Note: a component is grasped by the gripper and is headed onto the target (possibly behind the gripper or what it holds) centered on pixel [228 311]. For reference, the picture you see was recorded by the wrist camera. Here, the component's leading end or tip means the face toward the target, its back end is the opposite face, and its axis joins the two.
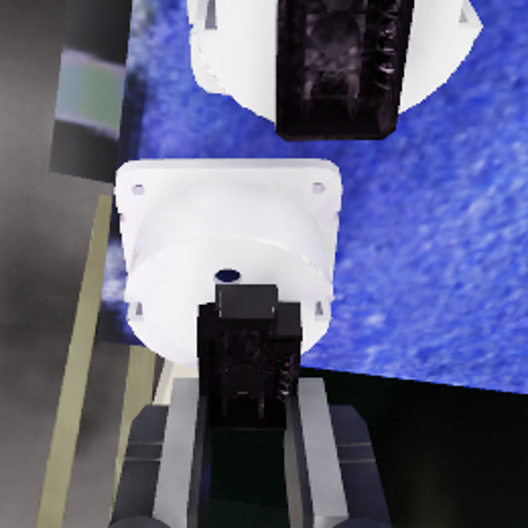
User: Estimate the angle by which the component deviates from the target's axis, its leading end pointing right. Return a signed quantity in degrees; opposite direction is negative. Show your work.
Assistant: Leading end at (248, 345)
10 mm back along its center line: (248, 391)
If it were straight, that would be at (248, 391)
The difference has a component of 0.1 px left
At about 5.79 px/mm, that's 0.1 / 5.79 = 0.0 mm
Its back end leans asin(0.0 / 10) = 0° that way
Answer: 0

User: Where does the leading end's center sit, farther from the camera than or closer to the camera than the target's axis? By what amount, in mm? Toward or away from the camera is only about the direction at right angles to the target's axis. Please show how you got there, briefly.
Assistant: Leading end at (248, 345), target at (228, 311)
Gap along the axis ≈ 12.2 mm
Pushed straight on, it lands at (247, 295)
Its miss has a component of 16.2 px closer to the camera
Scale that way ≈ 3.38 px/mm
Offset = 16.2 / 3.38 = 4.8 mm
Answer: 4.8 mm closer

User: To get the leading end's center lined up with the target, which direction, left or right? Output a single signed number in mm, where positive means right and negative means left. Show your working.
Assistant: Leading end at (248, 345), target at (228, 311)
Gap along the axis ≈ 12.2 mm
Pushed straight on, it lands at (247, 295)
Its miss has a component of 19.3 px right
Scale that way ≈ 5.13 px/mm
Offset = 19.3 / 5.13 = 3.8 mm
Answer: -3.8

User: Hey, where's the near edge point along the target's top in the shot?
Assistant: (227, 235)

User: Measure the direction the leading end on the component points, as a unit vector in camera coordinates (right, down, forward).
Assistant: [0.03, -0.71, 0.71]
